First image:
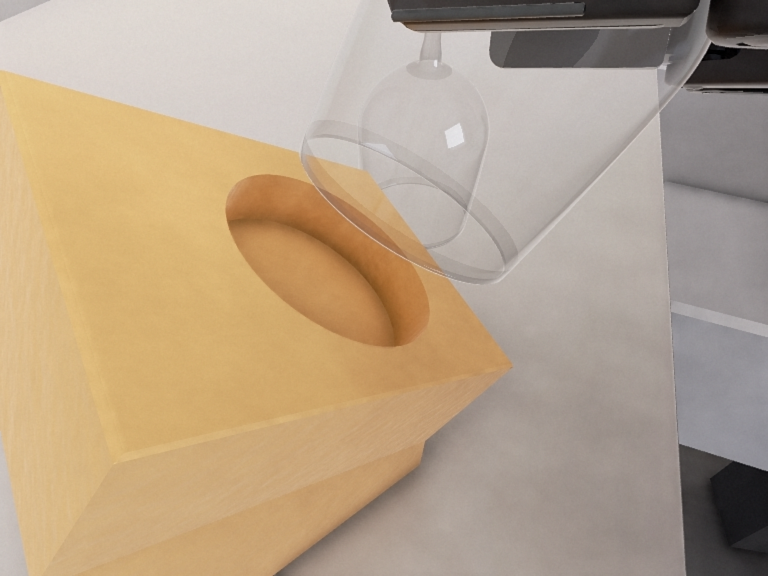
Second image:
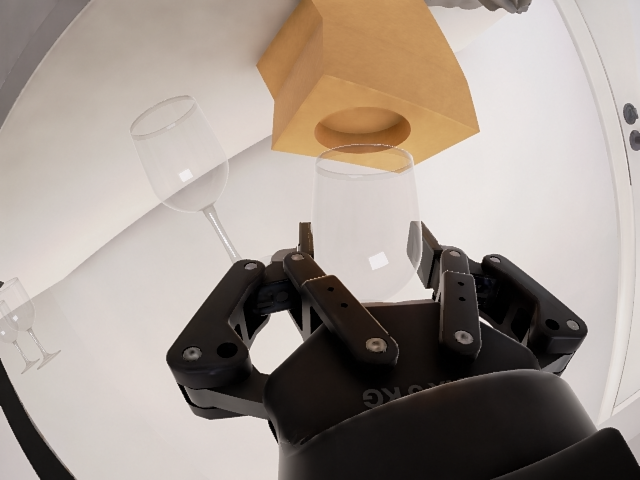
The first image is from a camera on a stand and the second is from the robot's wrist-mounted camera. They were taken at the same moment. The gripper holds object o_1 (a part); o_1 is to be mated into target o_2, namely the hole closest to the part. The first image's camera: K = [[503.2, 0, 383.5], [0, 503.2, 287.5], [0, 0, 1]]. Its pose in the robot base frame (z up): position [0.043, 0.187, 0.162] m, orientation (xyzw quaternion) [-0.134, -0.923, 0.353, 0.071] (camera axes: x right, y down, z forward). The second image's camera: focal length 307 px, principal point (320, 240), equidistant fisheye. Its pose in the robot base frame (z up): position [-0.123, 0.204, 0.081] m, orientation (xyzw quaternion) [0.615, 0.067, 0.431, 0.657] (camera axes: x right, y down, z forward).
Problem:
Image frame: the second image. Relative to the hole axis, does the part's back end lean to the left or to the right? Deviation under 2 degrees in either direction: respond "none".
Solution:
none

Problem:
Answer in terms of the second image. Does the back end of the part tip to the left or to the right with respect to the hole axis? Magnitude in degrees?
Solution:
Left, 1 degree

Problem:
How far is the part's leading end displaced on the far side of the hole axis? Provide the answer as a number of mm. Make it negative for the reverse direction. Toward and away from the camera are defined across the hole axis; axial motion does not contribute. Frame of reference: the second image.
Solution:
-5.8

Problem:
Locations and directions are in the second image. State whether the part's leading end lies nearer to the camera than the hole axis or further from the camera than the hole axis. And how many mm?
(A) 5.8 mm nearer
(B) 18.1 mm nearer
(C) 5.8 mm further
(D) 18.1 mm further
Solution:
A

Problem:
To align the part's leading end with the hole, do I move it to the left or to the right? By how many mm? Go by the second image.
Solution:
Right, 0.3 mm

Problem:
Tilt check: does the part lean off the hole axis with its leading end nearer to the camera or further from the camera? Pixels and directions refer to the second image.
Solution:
Nearer

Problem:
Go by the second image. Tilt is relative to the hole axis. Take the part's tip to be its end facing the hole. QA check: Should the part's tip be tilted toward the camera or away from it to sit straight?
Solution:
The tip should be tilted 6° away from the camera.
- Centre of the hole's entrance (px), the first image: (337, 253)
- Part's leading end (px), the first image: (407, 205)
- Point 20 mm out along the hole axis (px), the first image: (385, 189)
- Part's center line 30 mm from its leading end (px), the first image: (489, 79)
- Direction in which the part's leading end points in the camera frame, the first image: [-0.50, 0.73, 0.47]
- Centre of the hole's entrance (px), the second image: (362, 133)
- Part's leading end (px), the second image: (363, 161)
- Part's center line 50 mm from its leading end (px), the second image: (366, 255)
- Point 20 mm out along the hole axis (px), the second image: (364, 165)
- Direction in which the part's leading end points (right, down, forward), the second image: [-0.01, -1.00, 0.06]
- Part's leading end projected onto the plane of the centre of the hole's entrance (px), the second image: (361, 128)
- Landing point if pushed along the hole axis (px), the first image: (356, 268)
